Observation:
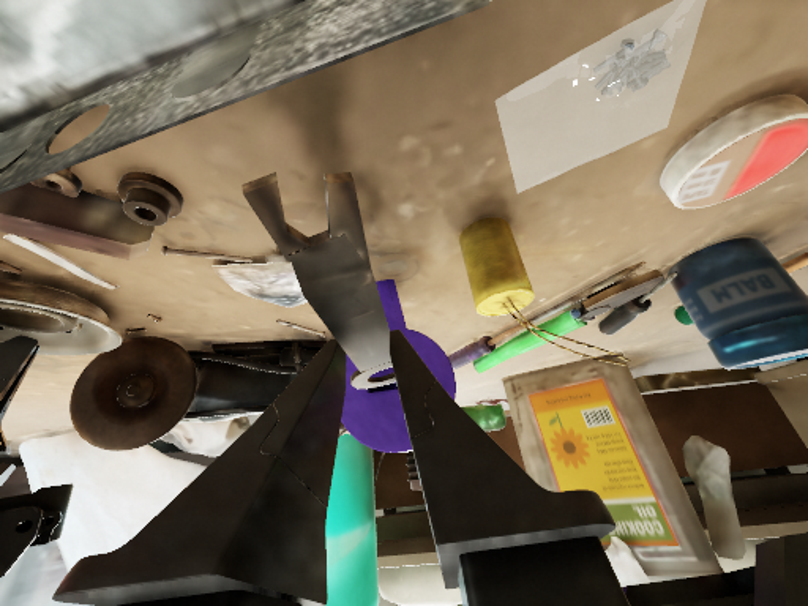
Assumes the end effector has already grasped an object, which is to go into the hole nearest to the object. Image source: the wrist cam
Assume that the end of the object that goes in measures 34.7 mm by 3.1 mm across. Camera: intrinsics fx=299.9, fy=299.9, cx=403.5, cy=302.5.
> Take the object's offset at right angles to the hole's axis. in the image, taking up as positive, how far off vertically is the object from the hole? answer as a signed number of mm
-4.2 mm
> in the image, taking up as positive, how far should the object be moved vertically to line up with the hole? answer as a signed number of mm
+4.2 mm
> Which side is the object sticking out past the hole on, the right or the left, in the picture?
right
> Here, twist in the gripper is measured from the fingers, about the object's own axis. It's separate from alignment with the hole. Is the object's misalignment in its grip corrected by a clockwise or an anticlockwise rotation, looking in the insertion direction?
Clockwise
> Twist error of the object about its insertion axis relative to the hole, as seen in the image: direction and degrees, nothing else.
counterclockwise 11°
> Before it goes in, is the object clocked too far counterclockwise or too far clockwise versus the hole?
counterclockwise
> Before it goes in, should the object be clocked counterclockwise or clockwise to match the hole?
clockwise
